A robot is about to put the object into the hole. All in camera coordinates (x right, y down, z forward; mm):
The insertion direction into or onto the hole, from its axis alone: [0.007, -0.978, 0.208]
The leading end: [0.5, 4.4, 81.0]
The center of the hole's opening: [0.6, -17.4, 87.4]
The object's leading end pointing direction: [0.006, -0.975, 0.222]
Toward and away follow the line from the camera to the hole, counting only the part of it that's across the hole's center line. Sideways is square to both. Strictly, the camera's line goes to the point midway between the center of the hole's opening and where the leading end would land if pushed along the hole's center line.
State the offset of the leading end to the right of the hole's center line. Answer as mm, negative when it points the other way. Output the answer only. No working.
0.1

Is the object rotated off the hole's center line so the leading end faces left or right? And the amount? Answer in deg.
0°

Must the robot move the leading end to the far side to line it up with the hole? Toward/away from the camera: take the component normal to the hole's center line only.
Yes

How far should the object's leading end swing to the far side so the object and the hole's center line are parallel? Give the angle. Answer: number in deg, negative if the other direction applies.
-1
